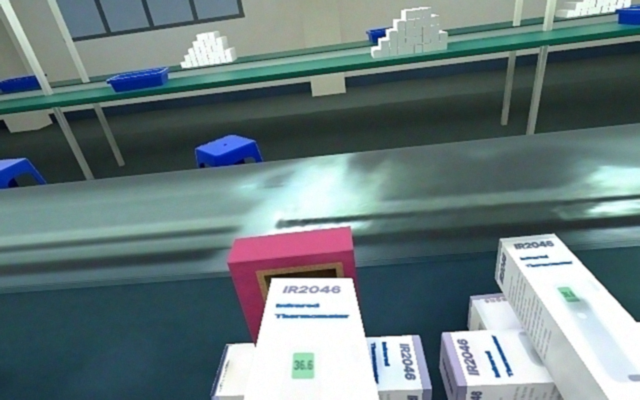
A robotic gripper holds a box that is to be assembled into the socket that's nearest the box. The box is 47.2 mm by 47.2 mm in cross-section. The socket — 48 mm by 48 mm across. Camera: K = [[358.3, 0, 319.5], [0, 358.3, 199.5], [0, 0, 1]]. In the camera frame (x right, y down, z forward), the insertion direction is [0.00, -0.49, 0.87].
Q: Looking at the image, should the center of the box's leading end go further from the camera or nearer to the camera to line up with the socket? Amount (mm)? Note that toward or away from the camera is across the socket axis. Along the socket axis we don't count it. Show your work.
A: Leading end at (311, 312), socket at (305, 298)
Gap along the axis ≈ 25.4 mm
Pushed straight in, it lands at (312, 283)
Its miss has a component of 15.3 px nearer to the camera
Scale that way ≈ 1.1 px/mm
Offset = 15.3 / 1.1 = 13.9 mm
Answer: 13.9 mm further
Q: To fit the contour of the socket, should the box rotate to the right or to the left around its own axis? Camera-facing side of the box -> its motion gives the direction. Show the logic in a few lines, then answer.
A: Across its leading end, its midline runs from (273, 312) to (350, 312)
Matched to the socket, that would run from (273, 317) to (350, 307)
So it's rolled about 8° to the right
Answer: left
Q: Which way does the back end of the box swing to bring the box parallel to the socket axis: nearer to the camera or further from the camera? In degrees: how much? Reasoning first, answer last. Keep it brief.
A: If it were straight, the box would be seen about 47° from end-on
It's seen about 33° from end-on
Its back end leans 47 - 33 = 14° nearer to the camera, so its leading end points further from the camera
Answer: 14° further
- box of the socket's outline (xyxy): [263, 268, 343, 326]
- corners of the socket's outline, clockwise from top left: (263, 275), (335, 268), (343, 320), (277, 326)
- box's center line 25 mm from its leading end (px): (311, 338)
